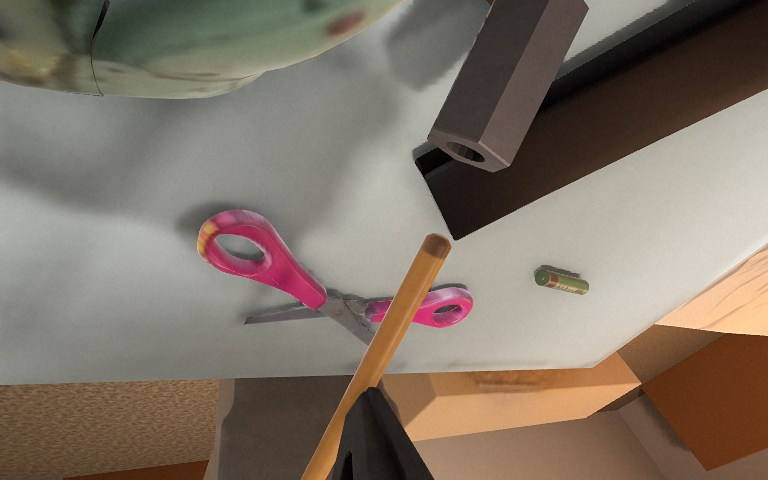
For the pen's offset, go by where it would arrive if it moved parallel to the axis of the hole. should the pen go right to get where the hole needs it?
no
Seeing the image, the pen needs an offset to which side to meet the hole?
The left
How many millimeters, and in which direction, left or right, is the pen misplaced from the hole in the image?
4 mm, right
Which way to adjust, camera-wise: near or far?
Far.
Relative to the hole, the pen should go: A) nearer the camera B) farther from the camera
B
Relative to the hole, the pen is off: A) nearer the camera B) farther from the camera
A
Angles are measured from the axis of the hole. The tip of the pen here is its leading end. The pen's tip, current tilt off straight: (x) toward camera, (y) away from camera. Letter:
x
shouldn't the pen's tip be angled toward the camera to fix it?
no
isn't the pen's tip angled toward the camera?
yes
